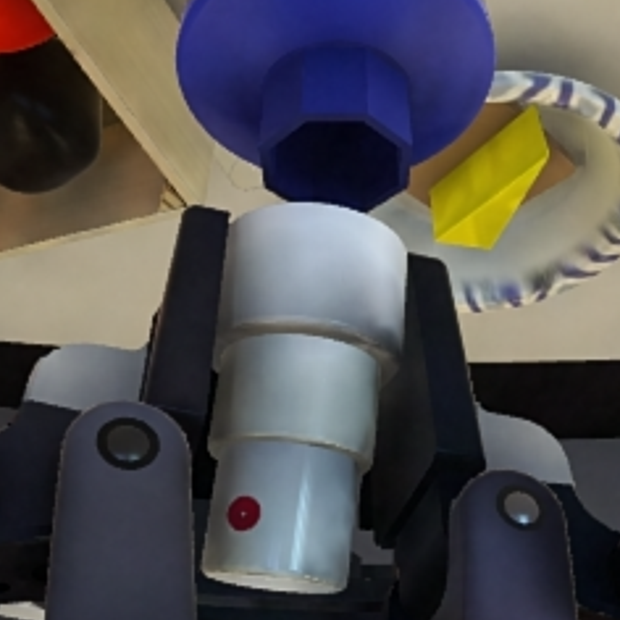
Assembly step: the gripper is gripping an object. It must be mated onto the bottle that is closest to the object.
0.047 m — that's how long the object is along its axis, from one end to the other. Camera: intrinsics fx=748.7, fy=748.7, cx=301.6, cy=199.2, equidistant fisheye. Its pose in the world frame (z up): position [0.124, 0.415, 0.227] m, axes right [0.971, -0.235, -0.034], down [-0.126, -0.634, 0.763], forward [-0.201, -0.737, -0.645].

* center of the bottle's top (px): (336, 168)
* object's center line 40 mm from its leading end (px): (283, 531)

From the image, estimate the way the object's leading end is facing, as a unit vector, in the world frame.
[0.08, 0.07, -0.99]
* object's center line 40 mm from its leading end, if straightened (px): (304, 526)

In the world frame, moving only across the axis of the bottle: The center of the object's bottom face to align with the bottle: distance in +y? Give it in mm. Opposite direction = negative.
10

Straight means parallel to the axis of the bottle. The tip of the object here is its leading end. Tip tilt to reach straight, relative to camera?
5° away from the camera.

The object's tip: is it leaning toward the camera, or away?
toward

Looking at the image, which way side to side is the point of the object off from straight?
Right

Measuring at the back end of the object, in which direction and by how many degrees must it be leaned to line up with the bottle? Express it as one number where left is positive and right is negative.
-4°
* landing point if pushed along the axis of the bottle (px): (314, 219)

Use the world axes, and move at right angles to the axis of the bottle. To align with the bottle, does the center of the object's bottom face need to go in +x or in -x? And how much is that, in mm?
+x, 5 mm
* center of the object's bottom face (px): (313, 255)

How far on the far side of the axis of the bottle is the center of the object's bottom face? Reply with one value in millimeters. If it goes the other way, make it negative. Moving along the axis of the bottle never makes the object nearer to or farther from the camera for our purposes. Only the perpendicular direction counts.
11

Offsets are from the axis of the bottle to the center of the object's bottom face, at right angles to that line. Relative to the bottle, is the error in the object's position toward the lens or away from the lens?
Away from the lens
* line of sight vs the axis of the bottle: 47 deg
